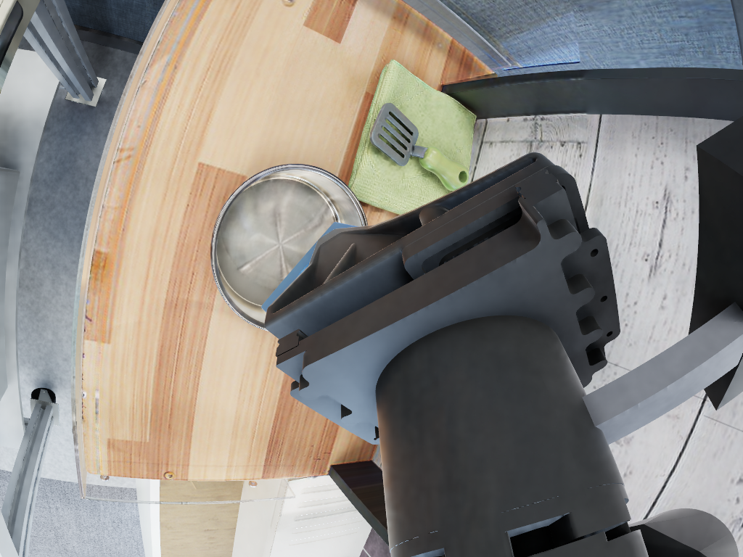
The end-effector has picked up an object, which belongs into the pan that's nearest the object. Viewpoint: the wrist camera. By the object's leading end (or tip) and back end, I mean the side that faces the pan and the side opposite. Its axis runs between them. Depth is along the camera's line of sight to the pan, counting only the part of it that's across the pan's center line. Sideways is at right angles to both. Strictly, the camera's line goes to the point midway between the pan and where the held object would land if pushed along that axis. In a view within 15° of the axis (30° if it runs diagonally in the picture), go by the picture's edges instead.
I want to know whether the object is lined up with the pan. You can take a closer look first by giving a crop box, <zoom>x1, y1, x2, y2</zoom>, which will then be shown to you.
<zoom>90, 70, 450, 430</zoom>
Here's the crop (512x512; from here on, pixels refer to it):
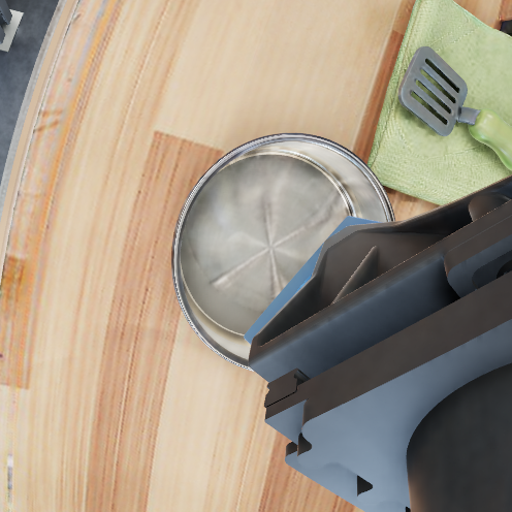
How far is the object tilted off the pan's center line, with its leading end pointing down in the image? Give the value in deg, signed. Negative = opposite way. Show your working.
Leading end at (320, 298)
10 mm back along its center line: (332, 305)
If it were straight, that would be at (331, 305)
The difference has a component of 0.3 px up in the image
At about 2.75 px/mm, that's 0.3 / 2.75 = 0.1 mm
Its back end leans asin(0.1 / 10) = 1° that way, so its leading end points down in the image
Answer: +1
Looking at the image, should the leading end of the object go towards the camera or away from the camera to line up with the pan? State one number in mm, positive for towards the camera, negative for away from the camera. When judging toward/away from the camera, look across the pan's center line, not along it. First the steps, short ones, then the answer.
Leading end at (320, 298), pan at (295, 257)
Gap along the axis ≈ 17.5 mm
Pushed straight in, it lands at (302, 289)
Its miss has a component of 21.1 px away from the camera
Scale that way ≈ 2.24 px/mm
Offset = 21.1 / 2.24 = 9.4 mm
Answer: +9.4
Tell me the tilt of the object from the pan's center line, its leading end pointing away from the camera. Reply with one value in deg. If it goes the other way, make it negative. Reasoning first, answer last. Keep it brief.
If it were straight, the object would be seen about 28° from end-on
It's seen about 29° from end-on
Its back end leans 29 - 28 = 1° away from the camera, so its leading end points towards the camera
Answer: -1
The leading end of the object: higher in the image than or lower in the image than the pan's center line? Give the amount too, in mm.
lower, 10.2 mm
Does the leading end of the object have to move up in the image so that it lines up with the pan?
yes
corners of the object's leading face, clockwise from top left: (347, 214), (391, 265), (295, 381), (241, 336)
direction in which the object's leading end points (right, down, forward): [-0.56, -0.22, 0.80]
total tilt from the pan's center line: 1°
